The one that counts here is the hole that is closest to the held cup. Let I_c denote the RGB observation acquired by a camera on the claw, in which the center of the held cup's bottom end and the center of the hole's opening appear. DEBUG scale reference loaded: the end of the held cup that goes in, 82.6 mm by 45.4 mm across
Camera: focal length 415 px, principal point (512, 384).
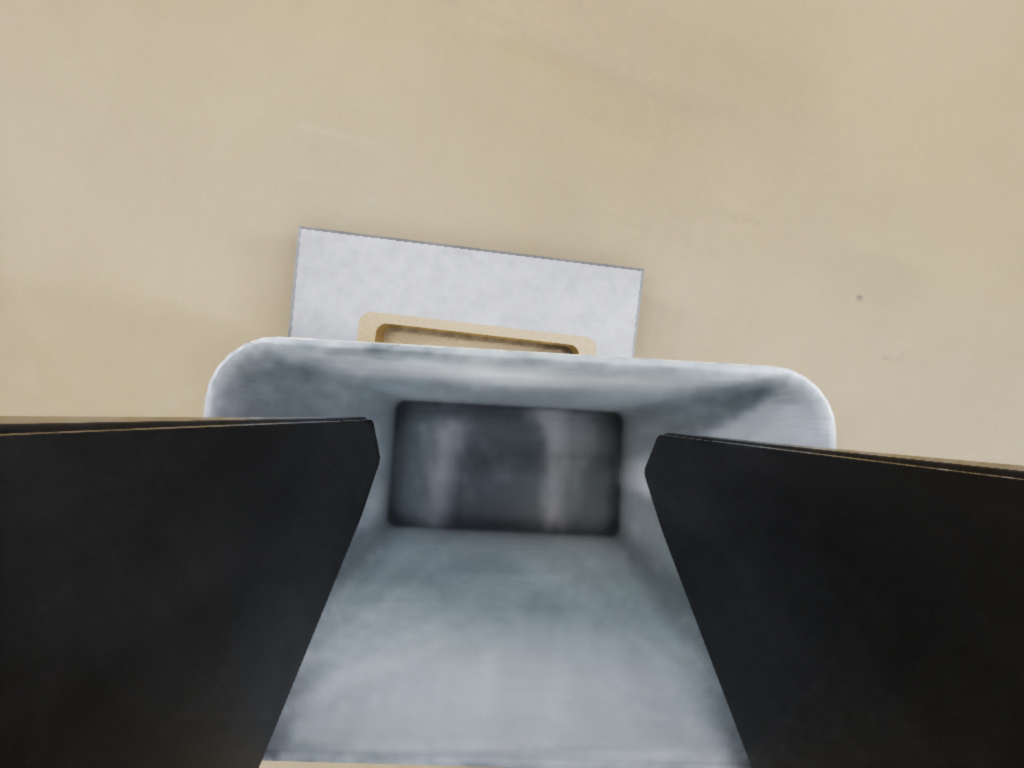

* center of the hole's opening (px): (473, 391)
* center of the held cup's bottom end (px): (506, 467)
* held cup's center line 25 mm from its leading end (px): (508, 478)
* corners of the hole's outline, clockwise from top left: (376, 322), (580, 345), (566, 458), (365, 437)
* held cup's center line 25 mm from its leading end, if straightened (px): (508, 487)
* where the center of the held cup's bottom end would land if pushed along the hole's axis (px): (504, 452)
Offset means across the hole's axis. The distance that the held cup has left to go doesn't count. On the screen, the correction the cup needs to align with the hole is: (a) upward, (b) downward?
(a) upward
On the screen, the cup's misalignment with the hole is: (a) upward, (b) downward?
(b) downward
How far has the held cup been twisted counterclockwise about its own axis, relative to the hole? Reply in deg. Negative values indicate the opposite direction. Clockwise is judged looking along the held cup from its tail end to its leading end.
3
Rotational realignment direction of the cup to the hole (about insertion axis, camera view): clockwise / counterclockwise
clockwise
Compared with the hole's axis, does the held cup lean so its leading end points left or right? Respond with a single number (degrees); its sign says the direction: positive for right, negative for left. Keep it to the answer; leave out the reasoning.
0
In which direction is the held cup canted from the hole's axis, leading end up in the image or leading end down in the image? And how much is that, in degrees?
6 deg down
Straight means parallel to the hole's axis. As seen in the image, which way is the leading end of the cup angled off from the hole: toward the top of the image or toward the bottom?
bottom
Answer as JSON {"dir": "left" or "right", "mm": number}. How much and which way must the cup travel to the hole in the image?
{"dir": "left", "mm": 13}
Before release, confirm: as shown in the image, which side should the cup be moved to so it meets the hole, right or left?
Left
